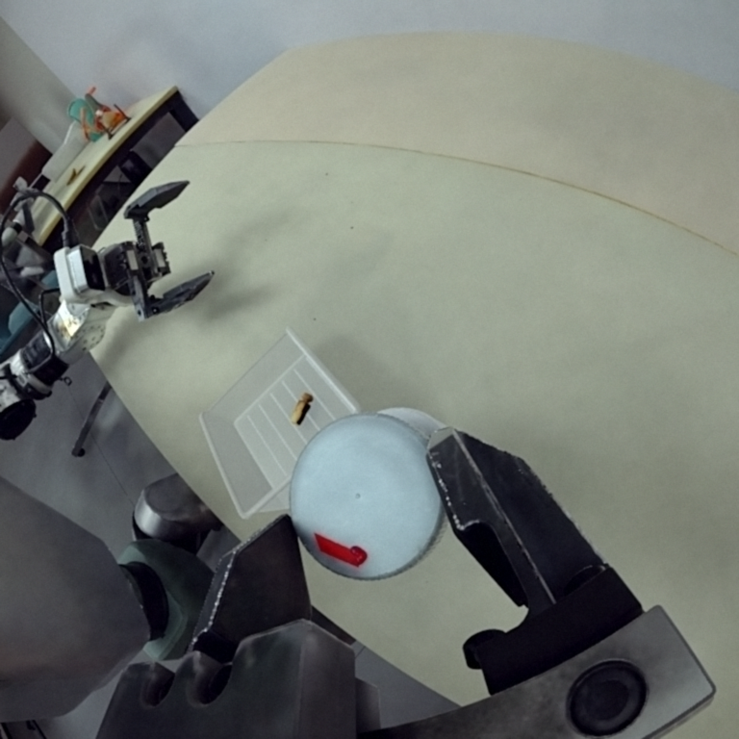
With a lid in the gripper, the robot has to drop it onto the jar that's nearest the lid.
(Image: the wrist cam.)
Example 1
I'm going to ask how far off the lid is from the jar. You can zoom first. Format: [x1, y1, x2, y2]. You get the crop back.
[180, 310, 530, 660]
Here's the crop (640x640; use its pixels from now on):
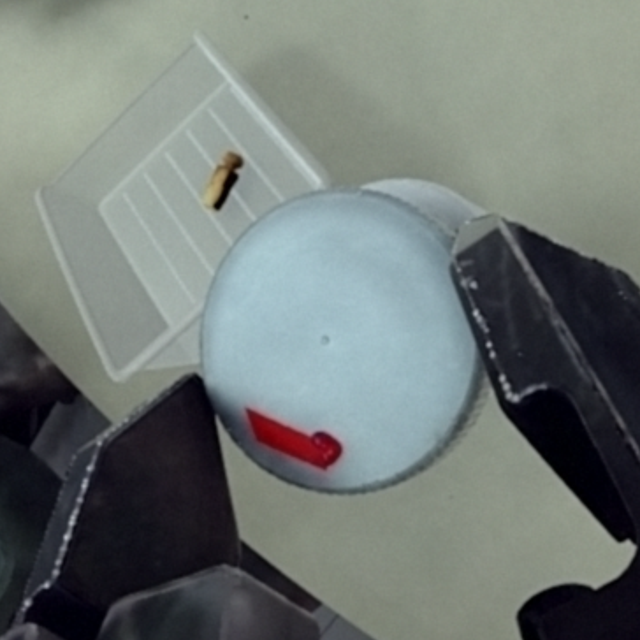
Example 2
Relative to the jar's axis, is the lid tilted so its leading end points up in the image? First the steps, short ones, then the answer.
Leading end at (349, 341)
10 mm back along its center line: (323, 340)
If it were straight, that would be at (329, 338)
The difference has a component of 3.8 px down in the image
At about 6.37 px/mm, that's 3.8 / 6.37 = 0.6 mm
Its tail end leans asin(0.6 / 10) = 3° that way, so its leading end points up in the image
So: yes
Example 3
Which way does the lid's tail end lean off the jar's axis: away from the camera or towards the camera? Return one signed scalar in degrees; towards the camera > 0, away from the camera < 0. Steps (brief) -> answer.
Leading end at (349, 341)
10 mm back along its center line: (323, 340)
If it were straight, that would be at (329, 338)
The difference has a component of 4.7 px away from the camera
At about 6.09 px/mm, that's 4.7 / 6.09 = 0.8 mm
Its tail end leans asin(0.8 / 10) = 5° that way, so its leading end points towards the camera
So: -5
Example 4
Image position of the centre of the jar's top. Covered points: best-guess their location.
(389, 288)
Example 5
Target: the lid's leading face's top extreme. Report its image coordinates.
(390, 198)
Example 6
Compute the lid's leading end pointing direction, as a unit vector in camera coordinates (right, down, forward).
[0.41, 0.32, 0.86]
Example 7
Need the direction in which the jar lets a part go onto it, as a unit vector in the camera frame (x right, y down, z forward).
[0.32, 0.37, 0.87]
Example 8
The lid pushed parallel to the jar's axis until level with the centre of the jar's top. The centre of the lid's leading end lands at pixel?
(377, 345)
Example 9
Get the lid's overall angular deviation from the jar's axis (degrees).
6 degrees
